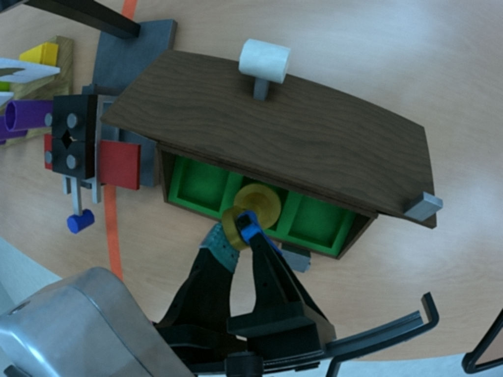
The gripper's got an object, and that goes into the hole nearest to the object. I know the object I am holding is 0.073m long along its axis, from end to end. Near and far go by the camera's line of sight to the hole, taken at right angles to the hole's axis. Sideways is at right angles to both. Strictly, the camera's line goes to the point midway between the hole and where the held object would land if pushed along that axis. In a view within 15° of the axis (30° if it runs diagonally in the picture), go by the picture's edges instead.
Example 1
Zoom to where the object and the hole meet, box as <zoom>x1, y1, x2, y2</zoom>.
<zoom>160, 160, 310, 310</zoom>
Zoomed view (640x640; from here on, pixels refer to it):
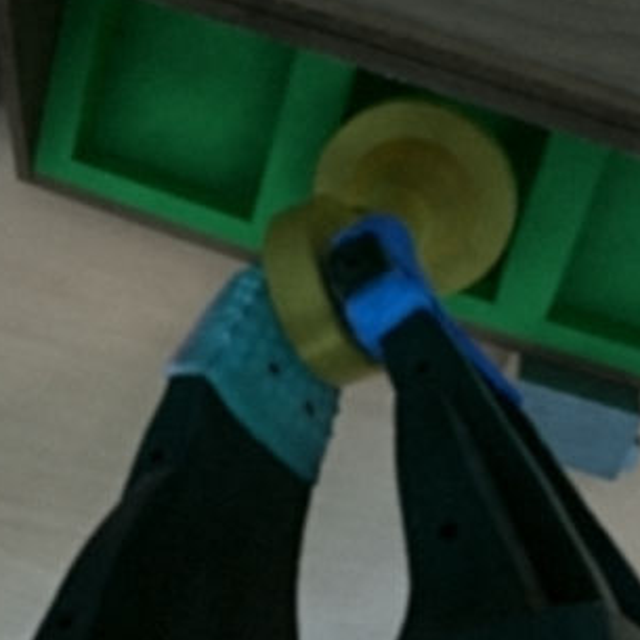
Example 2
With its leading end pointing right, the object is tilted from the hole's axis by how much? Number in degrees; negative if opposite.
+5
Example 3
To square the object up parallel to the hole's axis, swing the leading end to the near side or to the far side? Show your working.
If it were straight, the object would be seen about 20° from end-on
It's seen about 18° from end-on
Its rear end leans 20 - 18 = 2° to the near side, so its leading end points to the far side
Answer: near side
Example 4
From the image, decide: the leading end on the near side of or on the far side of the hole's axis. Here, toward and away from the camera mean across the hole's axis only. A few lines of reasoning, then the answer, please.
Leading end at (417, 195), hole at (426, 180)
Gap along the axis ≈ 4.7 mm
Pushed straight in, it lands at (420, 187)
Its miss has a component of 9.0 px to the far side
Scale that way ≈ 4.65 px/mm
Offset = 9.0 / 4.65 = 1.9 mm
Answer: far side
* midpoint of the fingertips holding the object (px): (330, 251)
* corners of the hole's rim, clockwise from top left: (353, 47), (562, 114), (494, 305), (298, 240)
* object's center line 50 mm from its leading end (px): (351, 271)
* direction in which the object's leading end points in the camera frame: [0.23, -0.17, 0.96]
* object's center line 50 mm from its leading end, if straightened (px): (374, 295)
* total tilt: 6°
